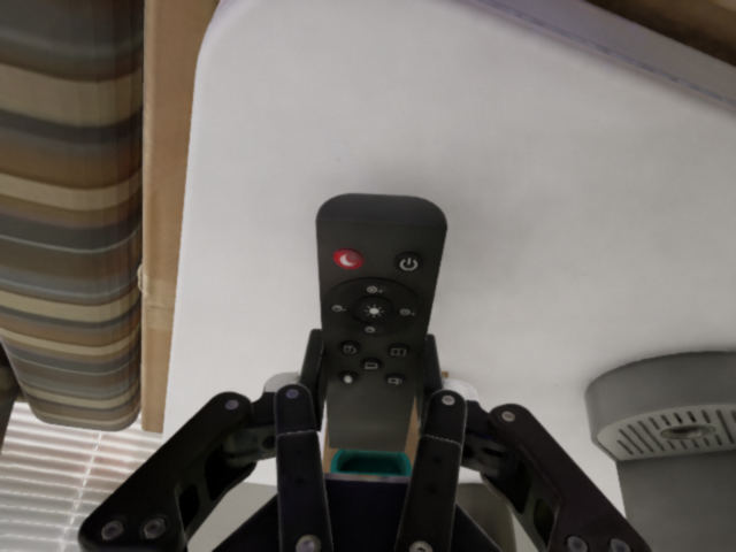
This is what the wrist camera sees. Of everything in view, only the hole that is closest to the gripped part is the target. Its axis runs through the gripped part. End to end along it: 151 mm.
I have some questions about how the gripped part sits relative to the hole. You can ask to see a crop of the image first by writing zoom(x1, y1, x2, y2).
zoom(180, 200, 490, 510)
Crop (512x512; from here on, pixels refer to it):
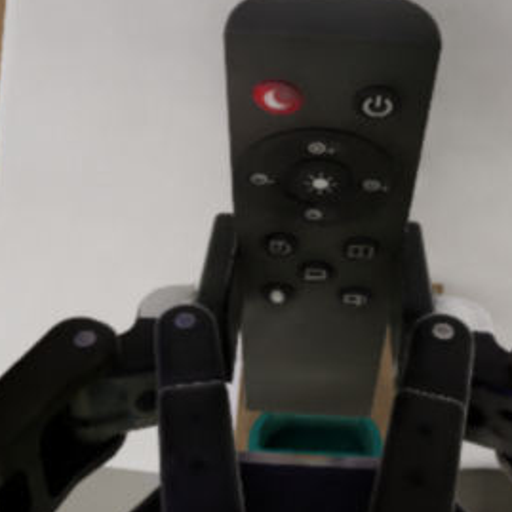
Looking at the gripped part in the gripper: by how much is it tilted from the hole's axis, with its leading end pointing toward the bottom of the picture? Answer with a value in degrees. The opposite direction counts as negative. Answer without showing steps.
9
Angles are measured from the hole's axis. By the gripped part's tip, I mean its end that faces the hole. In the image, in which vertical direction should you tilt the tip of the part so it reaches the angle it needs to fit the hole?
Up
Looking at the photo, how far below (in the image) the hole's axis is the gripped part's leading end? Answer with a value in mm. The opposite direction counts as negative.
-1.8
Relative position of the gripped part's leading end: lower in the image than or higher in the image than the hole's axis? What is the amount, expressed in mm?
1.8 mm higher
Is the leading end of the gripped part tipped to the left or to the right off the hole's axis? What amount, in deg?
1 deg left
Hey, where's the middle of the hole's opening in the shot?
(316, 429)
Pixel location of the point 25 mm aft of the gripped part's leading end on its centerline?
(311, 354)
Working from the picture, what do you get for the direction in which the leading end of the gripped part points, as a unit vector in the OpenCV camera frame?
[-0.03, 0.68, 0.73]
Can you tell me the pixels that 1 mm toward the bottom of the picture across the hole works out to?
3.1
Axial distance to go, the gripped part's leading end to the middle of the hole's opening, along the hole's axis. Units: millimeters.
Can't tell exactly from nearly end-on: probably 21 to 53 mm. A look from the side would help.
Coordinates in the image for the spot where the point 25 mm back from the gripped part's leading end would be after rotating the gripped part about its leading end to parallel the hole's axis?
(310, 368)
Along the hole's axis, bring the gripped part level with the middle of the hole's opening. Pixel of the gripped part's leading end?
(307, 423)
